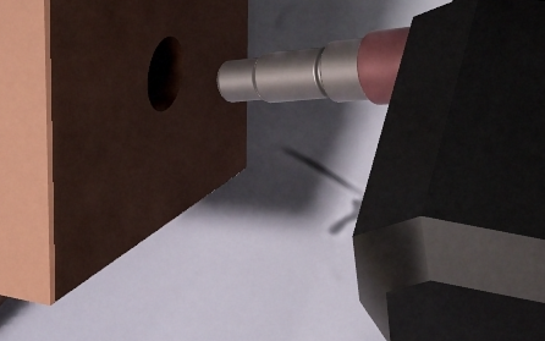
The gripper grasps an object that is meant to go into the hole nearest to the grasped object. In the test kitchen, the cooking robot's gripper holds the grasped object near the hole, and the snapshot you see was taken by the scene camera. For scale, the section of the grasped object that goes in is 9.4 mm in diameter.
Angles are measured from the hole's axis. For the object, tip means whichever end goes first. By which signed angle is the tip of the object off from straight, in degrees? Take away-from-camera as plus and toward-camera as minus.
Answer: +10.4°
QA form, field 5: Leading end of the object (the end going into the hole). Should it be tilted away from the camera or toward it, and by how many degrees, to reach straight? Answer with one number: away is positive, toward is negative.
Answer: -10.4°
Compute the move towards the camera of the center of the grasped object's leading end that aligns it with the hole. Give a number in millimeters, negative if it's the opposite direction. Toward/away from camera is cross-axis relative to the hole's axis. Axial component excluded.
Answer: -3
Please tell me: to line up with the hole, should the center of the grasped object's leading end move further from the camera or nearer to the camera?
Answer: Further
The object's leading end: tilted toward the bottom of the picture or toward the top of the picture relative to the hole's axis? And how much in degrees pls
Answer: Down, 12.1°
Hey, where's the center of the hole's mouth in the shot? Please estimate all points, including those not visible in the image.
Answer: [165, 74]
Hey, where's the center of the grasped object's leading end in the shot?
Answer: [226, 81]
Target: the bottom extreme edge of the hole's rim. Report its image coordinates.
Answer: [159, 111]
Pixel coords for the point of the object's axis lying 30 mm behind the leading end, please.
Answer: [361, 69]
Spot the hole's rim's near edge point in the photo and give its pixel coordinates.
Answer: [148, 71]
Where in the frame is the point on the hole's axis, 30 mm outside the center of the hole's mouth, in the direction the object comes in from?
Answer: [306, 98]
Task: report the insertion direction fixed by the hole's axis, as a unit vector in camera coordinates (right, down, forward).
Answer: [-0.88, -0.17, 0.44]
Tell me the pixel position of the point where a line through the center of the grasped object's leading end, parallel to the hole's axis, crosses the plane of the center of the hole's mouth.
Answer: [159, 70]
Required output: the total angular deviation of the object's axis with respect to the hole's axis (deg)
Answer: 15.9°
